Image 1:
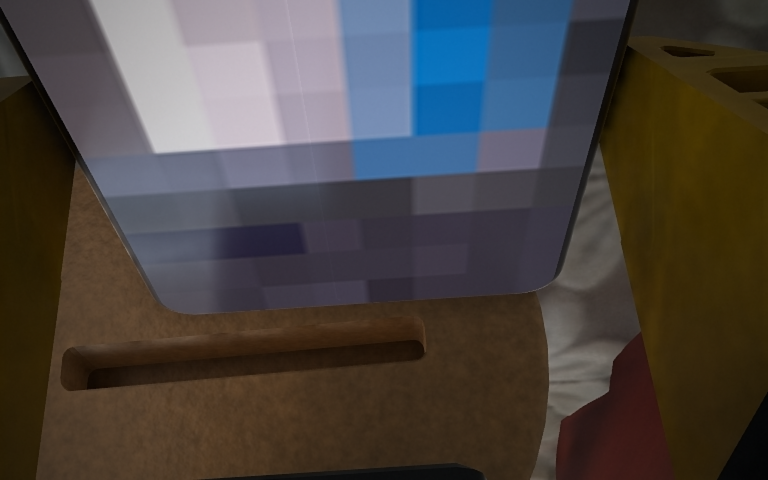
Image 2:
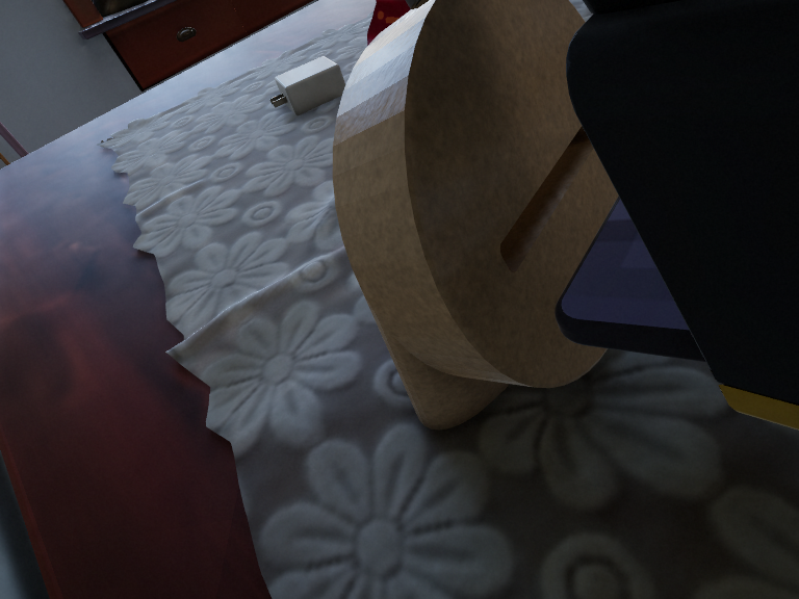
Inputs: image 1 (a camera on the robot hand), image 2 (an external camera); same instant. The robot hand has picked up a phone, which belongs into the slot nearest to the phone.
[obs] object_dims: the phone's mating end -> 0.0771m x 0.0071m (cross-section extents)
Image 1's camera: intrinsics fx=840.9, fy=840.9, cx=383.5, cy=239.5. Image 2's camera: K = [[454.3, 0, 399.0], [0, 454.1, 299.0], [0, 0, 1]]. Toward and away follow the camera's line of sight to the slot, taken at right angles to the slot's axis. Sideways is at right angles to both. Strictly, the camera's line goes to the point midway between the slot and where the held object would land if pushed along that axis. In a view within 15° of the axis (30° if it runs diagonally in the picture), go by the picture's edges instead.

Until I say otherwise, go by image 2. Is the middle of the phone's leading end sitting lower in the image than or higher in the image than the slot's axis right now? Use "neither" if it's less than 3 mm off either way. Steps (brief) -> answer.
Leading end at (604, 228), slot at (557, 183)
Gap along the axis ≈ 23.5 mm
Pushed straight in, it lands at (526, 239)
Its miss has a component of 49.1 px down in the image
Scale that way ≈ 3.21 px/mm
Offset = 49.1 / 3.21 = 15.3 mm
Answer: lower
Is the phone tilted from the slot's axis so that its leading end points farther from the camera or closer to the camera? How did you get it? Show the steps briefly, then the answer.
Leading end at (604, 228)
10 mm back along its center line: (645, 226)
If it were straight, that would be at (644, 222)
The difference has a component of 0.6 px farther from the camera
At about 1.65 px/mm, that's 0.6 / 1.65 = 0.4 mm
Its back end leans asin(0.4 / 10) = 2° that way, so its leading end points closer to the camera
Answer: closer
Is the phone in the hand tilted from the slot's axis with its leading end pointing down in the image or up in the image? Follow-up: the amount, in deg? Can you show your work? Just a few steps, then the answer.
Leading end at (604, 228)
10 mm back along its center line: (645, 226)
If it were straight, that would be at (644, 222)
The difference has a component of 4.0 px down in the image
At about 4.08 px/mm, that's 4.0 / 4.08 = 1.0 mm
Its back end leans asin(1.0 / 10) = 6° that way, so its leading end points up in the image
Answer: up, 6°
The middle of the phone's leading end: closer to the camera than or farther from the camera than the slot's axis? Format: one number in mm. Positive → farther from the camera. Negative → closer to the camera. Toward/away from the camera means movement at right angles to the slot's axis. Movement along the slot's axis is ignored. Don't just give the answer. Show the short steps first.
Image 2: leading end at (604, 228), slot at (557, 183)
Image 1: leading end at (358, 292), slot at (243, 353)
Let g be the gap along the axis, d the offset away from image 2's camera, and s the offset downward in image 2
s ≈ 15.3 mm
In image 2 it looks 9.5 mm out along the axis: 0.88 g + 0.48 d - 0.03 s = 9.5
In image 1 it looks -1.3 mm out along the axis: 0.38 g + 0.79 d + 0.49 s = -1.3
Solving: g = 23.6 mm, d = -22.5 mm
Answer: -22.5
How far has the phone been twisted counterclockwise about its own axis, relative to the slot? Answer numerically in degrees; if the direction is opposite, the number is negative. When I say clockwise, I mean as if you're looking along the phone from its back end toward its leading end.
-1
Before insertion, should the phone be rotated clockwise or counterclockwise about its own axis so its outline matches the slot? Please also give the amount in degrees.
counterclockwise, 1°
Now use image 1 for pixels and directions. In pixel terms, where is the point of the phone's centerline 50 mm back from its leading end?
(338, 126)
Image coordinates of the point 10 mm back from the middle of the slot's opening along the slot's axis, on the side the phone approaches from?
(234, 337)
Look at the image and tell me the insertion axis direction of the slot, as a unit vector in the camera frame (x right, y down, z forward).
[0.04, 0.45, 0.89]
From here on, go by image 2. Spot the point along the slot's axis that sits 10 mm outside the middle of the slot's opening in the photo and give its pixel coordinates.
(587, 176)
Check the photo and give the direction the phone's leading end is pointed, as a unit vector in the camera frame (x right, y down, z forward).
[-0.69, -0.07, 0.72]
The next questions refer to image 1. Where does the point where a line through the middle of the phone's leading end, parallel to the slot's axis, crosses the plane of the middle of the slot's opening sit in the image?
(365, 334)
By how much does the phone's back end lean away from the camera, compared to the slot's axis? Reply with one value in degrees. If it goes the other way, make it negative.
5
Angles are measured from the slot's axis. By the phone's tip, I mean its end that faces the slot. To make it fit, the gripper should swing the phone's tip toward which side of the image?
Right
